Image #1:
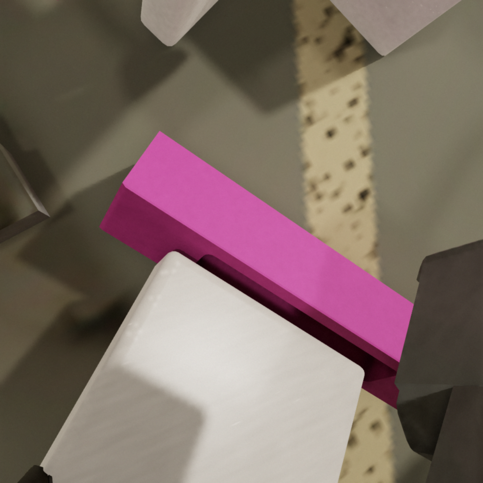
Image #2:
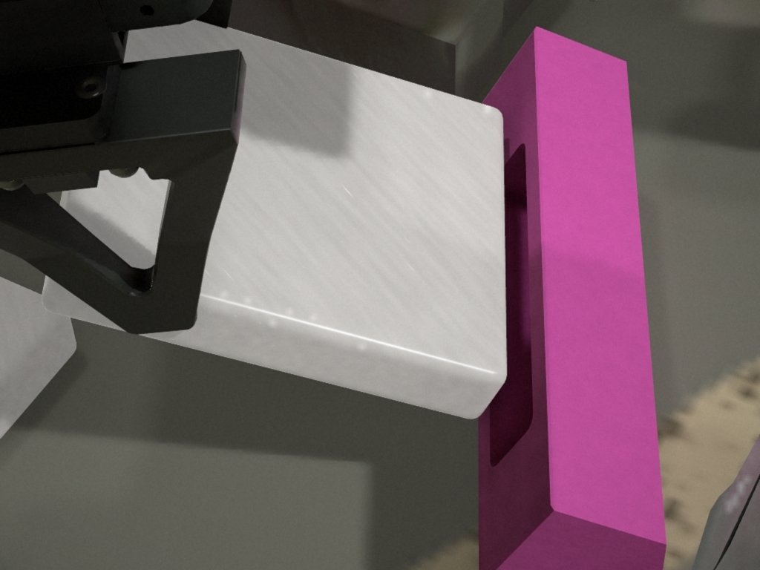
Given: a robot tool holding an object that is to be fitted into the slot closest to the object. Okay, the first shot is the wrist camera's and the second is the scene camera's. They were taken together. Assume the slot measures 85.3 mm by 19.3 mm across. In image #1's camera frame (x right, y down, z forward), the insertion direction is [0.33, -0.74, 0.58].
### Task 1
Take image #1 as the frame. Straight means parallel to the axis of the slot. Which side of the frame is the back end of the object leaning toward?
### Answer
Left
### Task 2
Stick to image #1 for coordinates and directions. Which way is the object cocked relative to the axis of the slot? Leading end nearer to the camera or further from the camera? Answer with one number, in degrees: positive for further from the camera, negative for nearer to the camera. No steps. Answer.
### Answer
-4
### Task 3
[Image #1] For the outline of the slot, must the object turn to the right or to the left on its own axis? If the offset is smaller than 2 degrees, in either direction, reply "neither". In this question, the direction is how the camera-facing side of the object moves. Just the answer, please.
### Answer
neither
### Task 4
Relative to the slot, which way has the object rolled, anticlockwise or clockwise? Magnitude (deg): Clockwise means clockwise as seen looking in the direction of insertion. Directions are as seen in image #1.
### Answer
clockwise, 1 degree
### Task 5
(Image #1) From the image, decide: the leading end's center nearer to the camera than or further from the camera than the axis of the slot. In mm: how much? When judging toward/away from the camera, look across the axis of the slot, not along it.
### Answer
nearer, 3.4 mm
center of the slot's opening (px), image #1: (294, 323)
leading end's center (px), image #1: (264, 316)
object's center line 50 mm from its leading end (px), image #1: (207, 458)
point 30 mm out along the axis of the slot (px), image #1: (270, 401)
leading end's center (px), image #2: (493, 258)
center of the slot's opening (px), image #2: (508, 296)
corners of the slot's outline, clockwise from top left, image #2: (525, 137), (533, 424), (490, 472), (487, 188)
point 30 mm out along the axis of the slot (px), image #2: (389, 255)
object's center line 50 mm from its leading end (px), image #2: (288, 201)
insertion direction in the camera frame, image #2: [0.90, 0.30, 0.30]
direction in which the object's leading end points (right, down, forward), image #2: [0.93, 0.25, 0.25]
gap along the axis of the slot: 3.0 mm
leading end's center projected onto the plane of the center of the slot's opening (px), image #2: (504, 262)
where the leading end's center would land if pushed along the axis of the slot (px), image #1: (266, 309)
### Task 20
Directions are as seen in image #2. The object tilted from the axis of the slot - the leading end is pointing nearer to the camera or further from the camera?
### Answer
nearer
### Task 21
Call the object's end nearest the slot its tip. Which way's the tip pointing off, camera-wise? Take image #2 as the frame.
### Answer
Toward the camera.
